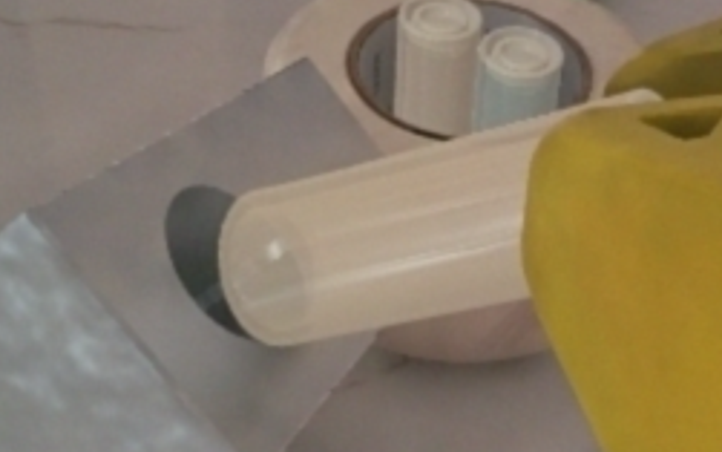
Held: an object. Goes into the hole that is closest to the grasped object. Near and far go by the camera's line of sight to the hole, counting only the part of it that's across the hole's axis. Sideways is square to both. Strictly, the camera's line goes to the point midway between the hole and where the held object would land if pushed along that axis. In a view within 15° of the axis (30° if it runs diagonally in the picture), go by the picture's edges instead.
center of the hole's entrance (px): [238, 263]
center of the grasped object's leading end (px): [272, 268]
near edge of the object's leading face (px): [225, 300]
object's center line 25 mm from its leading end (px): [497, 216]
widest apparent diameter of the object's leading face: 159 px
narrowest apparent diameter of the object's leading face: 103 px
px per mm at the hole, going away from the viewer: 6.3
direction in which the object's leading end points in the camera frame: [-0.88, 0.20, 0.43]
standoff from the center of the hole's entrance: 2.8 mm
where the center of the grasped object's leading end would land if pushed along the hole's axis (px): [253, 282]

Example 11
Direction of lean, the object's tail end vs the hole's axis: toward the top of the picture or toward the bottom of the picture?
down

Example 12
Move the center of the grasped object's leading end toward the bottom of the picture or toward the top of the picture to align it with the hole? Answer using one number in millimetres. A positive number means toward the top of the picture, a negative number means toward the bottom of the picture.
2.4
